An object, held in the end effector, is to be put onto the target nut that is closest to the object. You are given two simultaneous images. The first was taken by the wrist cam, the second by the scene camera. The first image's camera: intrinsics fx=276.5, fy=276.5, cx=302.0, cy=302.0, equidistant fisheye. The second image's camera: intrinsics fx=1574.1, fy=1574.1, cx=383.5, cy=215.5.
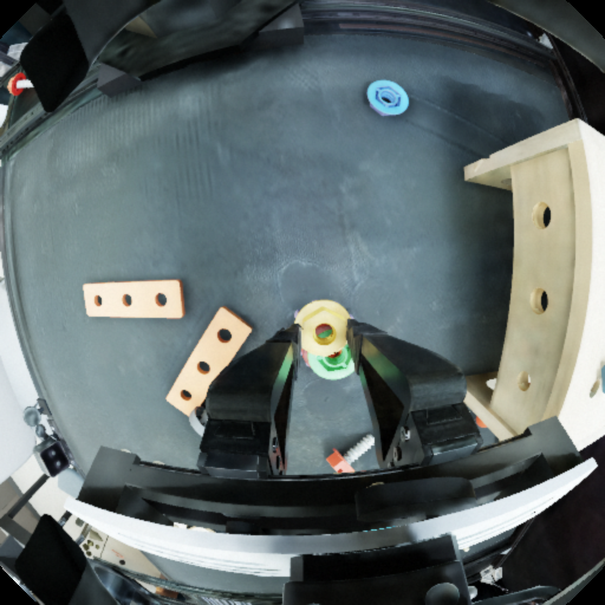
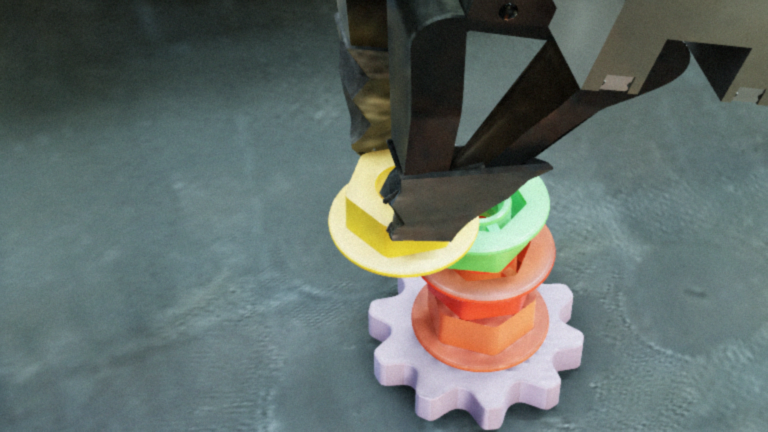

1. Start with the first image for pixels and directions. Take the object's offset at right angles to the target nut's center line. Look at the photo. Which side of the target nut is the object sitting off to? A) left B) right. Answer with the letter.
A
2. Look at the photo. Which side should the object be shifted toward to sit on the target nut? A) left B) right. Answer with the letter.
B
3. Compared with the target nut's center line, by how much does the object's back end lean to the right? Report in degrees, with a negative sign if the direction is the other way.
-1
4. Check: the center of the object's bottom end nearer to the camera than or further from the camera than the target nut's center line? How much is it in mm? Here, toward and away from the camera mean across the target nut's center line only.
21.1 mm nearer
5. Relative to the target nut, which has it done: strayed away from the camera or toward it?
toward
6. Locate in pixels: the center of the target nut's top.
(335, 355)
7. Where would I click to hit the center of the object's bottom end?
(323, 328)
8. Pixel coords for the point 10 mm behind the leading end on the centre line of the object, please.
(324, 333)
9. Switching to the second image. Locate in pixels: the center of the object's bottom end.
(403, 223)
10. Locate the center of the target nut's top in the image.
(476, 197)
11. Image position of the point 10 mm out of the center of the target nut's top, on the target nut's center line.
(478, 167)
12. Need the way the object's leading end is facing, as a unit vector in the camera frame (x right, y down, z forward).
[0.01, 0.69, 0.72]
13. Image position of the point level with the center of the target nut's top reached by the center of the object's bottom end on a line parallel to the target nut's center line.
(403, 235)
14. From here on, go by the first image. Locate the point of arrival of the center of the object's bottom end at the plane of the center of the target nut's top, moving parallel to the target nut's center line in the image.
(322, 326)
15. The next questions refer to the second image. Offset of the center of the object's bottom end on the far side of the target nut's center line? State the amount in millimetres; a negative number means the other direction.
-12.9
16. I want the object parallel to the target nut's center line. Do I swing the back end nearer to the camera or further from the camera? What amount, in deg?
1° further
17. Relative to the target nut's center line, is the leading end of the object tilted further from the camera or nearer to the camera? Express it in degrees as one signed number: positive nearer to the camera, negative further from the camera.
-1
